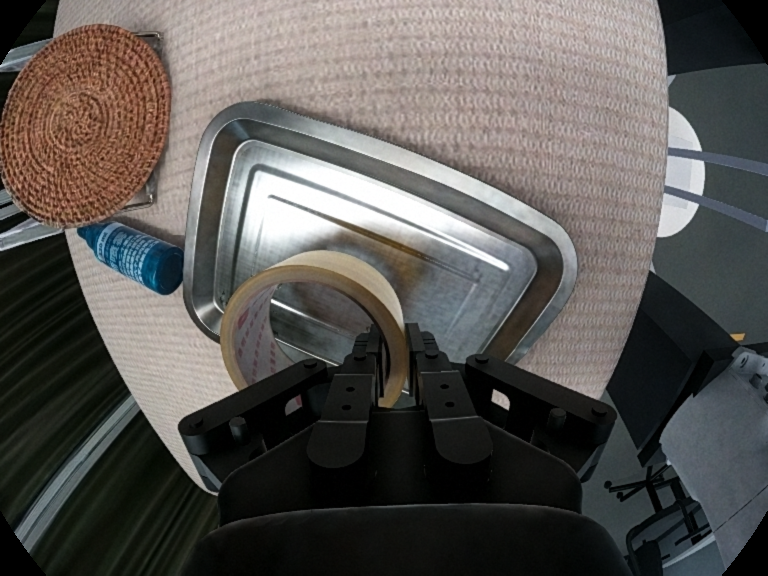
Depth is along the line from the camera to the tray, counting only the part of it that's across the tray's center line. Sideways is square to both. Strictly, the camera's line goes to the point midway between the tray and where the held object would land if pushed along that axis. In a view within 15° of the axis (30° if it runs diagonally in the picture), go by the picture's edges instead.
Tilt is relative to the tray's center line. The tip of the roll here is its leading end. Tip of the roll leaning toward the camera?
No

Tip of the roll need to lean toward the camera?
Yes

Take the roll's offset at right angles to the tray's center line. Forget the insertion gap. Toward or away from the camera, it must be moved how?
Toward the camera
